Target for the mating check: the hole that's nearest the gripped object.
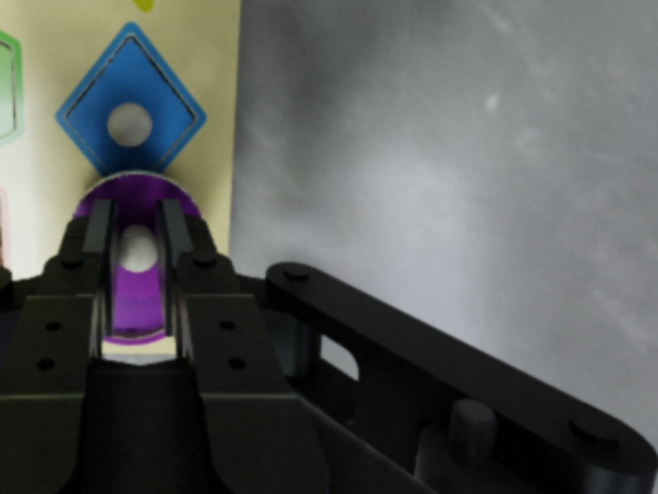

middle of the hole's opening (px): (129, 281)
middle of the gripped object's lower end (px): (137, 233)
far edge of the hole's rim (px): (129, 338)
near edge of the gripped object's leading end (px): (137, 170)
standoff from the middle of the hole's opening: 7 mm
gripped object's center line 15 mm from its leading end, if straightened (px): (137, 255)
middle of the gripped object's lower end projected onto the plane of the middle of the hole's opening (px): (137, 224)

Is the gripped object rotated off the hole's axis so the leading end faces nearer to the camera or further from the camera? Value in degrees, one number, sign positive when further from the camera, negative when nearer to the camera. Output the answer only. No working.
-1.3

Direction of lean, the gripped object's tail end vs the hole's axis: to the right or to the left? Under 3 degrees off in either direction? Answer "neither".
neither

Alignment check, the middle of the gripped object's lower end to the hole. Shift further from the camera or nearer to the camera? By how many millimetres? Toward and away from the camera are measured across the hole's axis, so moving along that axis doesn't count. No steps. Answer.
further, 21 mm

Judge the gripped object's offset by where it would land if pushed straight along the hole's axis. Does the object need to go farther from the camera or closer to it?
Farther from the camera, by 21 mm.
